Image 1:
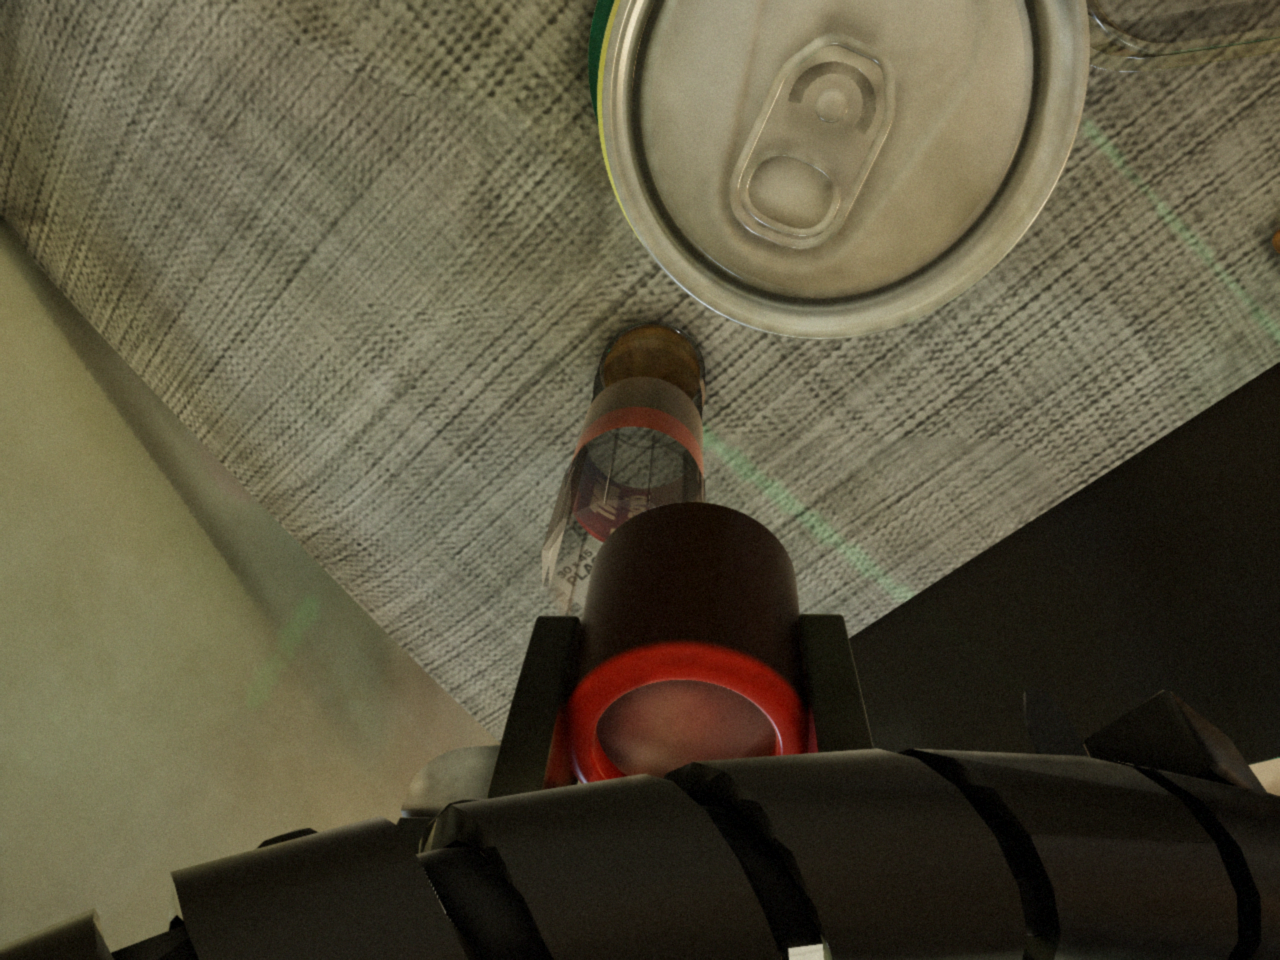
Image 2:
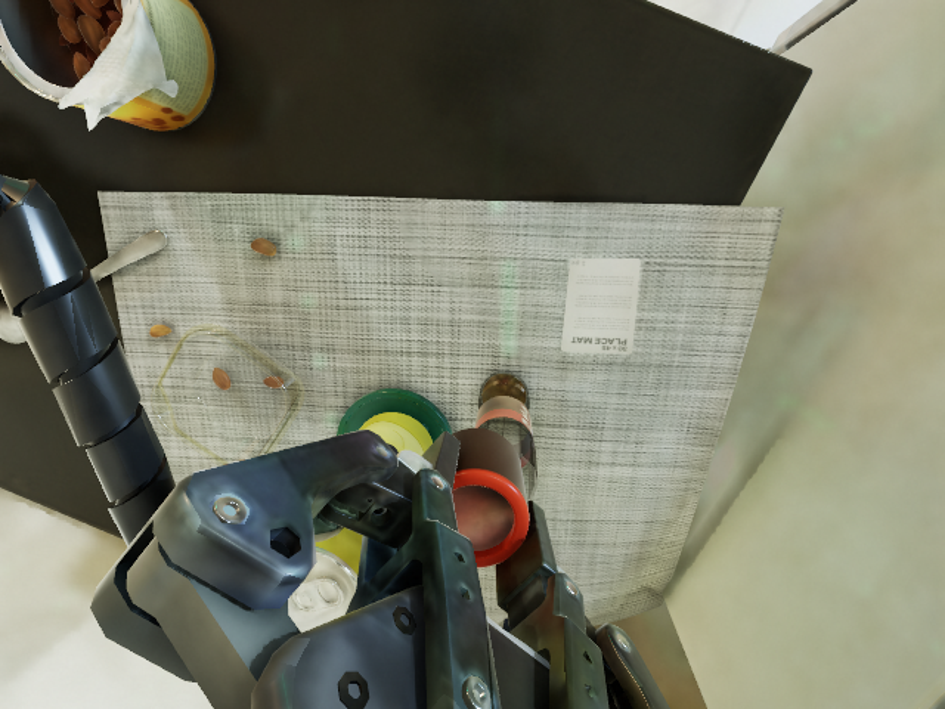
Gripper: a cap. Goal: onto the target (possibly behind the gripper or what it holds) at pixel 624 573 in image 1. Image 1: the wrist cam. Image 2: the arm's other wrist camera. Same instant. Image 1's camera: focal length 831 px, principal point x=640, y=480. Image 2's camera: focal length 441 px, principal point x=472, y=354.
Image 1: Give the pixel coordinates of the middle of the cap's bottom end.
x=692, y=589
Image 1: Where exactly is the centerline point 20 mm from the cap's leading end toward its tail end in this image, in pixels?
x=691, y=663
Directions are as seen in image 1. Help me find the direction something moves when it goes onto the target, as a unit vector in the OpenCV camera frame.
[0.05, -0.44, 0.89]
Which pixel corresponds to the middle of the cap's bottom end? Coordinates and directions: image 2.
x=475, y=470
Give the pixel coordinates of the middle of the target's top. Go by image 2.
x=499, y=481
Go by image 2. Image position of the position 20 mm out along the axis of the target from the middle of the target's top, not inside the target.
x=497, y=507
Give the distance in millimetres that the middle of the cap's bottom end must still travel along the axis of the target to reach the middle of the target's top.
7 mm
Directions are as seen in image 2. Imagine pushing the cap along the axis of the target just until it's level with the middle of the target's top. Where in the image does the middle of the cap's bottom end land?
x=477, y=462
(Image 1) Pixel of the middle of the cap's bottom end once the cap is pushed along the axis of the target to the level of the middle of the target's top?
x=692, y=570
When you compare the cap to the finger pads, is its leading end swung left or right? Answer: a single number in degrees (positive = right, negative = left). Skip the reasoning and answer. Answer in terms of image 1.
-1
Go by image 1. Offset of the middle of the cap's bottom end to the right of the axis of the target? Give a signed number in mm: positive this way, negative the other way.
13
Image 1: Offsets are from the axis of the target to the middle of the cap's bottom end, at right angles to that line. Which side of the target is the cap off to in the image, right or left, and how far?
Right, 13 mm
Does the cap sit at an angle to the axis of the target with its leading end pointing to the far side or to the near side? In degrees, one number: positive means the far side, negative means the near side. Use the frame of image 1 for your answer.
-4
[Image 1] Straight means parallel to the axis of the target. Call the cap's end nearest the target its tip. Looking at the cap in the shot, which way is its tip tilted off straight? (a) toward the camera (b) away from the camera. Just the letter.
a
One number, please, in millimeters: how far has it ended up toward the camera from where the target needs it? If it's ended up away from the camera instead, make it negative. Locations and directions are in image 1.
+1 mm
